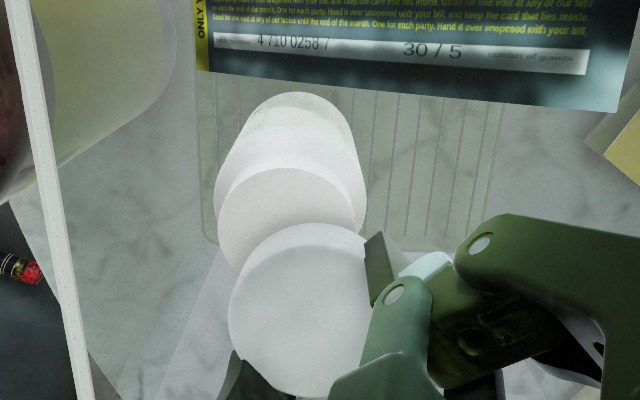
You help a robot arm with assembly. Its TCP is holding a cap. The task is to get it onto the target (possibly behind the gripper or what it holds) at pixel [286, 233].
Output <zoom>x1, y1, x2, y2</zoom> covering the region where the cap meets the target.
<zoom>80, 50, 430, 400</zoom>
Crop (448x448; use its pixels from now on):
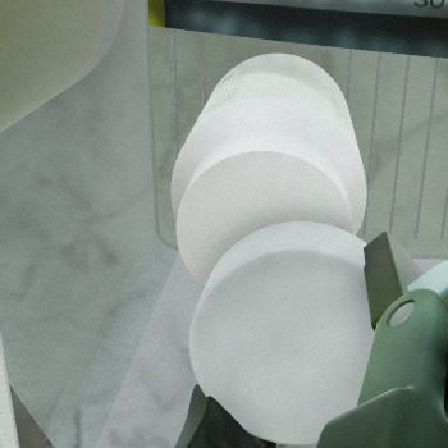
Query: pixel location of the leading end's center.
[302, 317]
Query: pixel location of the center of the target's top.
[264, 235]
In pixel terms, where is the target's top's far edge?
[261, 311]
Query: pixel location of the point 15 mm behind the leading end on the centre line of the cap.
[299, 350]
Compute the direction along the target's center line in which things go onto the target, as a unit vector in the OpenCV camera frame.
[-0.01, -0.38, 0.92]
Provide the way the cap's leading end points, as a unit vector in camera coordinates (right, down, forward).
[0.03, -0.27, 0.96]
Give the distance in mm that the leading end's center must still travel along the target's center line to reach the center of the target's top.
6.4 mm
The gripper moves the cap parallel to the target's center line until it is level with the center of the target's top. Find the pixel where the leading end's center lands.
[302, 302]
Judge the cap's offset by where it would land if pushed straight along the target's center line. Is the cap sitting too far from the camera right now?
Yes
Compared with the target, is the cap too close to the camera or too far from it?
Too far
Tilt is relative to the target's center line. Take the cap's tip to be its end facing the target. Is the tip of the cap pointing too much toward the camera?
No
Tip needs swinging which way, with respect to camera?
Toward the camera.
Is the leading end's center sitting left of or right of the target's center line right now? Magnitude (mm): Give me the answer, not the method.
Right, 9.7 mm
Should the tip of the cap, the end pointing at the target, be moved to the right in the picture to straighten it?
No
